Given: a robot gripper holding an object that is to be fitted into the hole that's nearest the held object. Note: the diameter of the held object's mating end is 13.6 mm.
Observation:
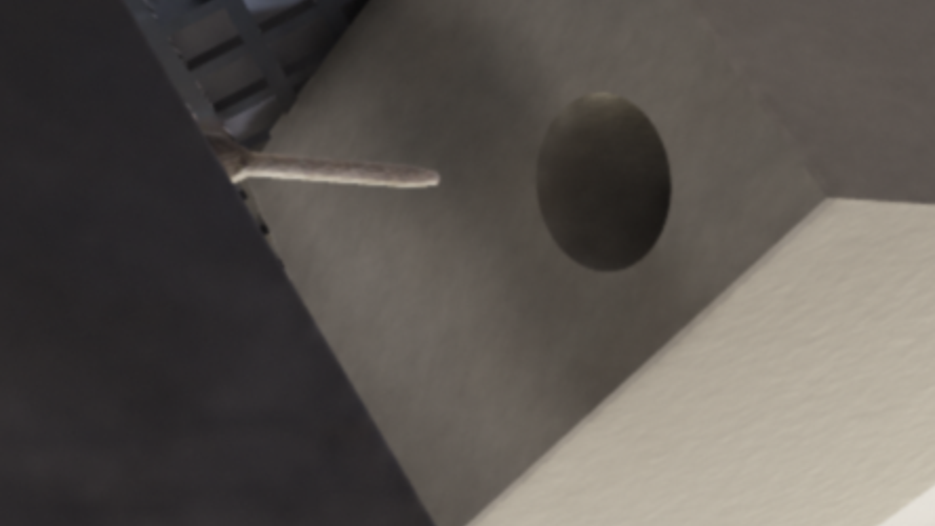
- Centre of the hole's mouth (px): x=600, y=181
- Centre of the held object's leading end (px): x=437, y=178
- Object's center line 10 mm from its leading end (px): x=337, y=170
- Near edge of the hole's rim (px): x=671, y=185

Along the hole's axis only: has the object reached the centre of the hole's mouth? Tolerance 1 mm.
No
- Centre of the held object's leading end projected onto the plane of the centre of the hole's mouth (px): x=646, y=191

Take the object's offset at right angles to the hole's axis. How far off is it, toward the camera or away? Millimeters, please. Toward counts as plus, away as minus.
+4.7 mm

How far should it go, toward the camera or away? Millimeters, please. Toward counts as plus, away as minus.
-4.7 mm

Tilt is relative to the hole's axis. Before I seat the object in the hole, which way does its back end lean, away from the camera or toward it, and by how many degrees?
Toward the camera, by 6 degrees.

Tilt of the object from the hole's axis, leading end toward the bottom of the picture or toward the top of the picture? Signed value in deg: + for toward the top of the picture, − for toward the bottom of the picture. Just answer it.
-1
